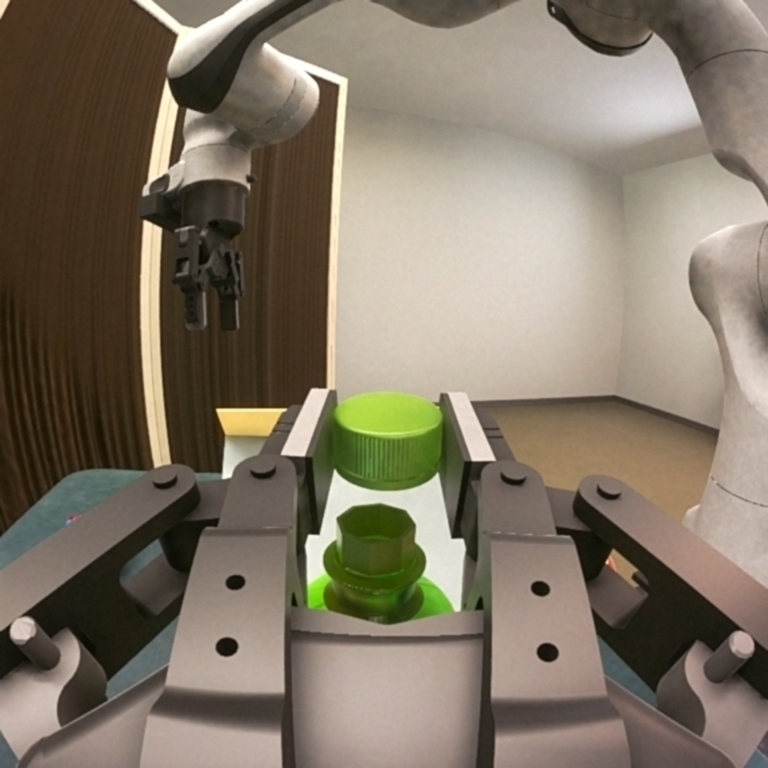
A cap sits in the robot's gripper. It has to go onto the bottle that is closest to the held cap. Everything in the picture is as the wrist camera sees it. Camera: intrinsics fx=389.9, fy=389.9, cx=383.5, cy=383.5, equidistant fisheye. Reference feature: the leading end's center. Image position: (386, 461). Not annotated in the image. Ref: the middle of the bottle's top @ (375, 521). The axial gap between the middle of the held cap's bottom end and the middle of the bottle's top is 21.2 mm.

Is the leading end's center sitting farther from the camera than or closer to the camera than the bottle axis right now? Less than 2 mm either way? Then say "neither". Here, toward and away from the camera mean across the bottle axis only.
neither
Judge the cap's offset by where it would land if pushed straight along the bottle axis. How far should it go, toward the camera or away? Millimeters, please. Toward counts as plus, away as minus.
-1.6 mm
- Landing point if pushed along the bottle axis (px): (384, 524)
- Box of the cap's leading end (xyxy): [333, 437, 439, 491]
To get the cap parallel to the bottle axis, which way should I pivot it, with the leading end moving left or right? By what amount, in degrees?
Left, 1°
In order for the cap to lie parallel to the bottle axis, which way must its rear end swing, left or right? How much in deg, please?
Right, 1°
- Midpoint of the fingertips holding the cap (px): (387, 431)
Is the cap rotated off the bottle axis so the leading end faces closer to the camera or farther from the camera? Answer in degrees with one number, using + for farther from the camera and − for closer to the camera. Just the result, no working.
8
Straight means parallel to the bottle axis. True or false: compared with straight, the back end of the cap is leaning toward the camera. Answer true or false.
true
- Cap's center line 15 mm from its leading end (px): (387, 413)
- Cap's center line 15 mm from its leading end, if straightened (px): (388, 410)
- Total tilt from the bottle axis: 8°
